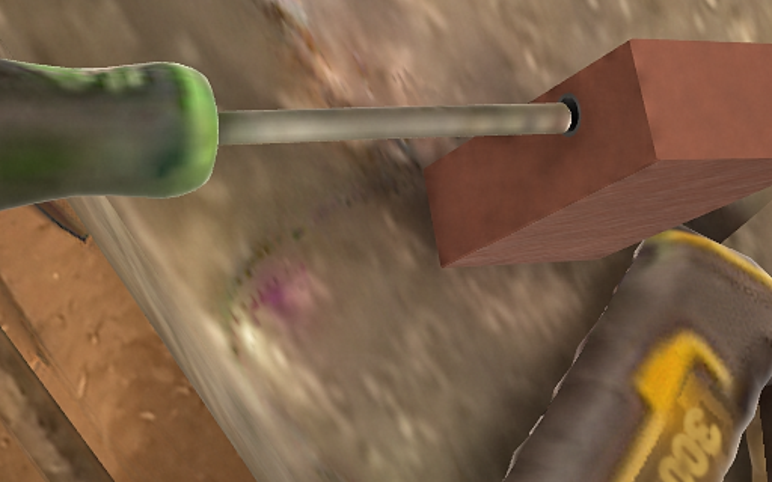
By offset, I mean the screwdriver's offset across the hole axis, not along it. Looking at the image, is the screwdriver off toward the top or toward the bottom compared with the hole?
It's off toward the bottom of the image.
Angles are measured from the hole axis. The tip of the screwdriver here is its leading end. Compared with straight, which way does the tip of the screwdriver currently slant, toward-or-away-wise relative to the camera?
Toward the camera
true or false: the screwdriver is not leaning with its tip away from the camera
true
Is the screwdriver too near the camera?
Yes
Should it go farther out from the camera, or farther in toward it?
Farther out from the camera, 6.1 mm.
